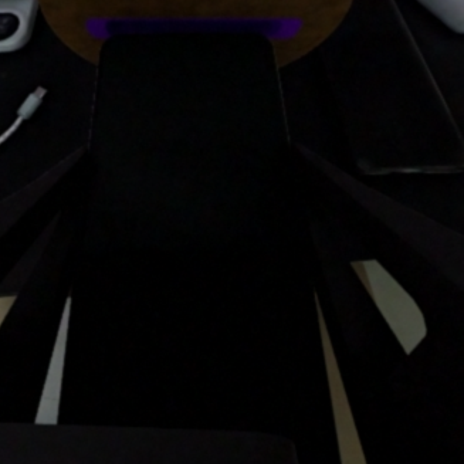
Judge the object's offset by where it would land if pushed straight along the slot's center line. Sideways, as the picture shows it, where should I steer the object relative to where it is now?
Further right
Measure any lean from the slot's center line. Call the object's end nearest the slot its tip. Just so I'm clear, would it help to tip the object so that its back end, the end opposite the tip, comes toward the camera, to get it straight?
Yes
